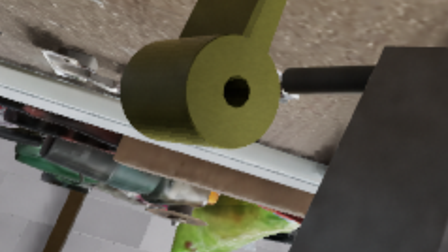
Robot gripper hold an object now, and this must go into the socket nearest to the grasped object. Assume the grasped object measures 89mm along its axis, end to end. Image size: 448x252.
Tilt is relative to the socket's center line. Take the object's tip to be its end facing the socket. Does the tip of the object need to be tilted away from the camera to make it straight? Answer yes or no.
yes

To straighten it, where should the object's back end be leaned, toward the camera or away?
It should be leaned toward the camera.

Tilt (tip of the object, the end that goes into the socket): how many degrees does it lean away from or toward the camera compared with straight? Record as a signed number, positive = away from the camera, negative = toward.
-8°

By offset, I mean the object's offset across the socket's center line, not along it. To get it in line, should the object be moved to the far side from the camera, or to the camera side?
To the camera side, 2.5 mm.

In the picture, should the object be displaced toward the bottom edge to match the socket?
Yes
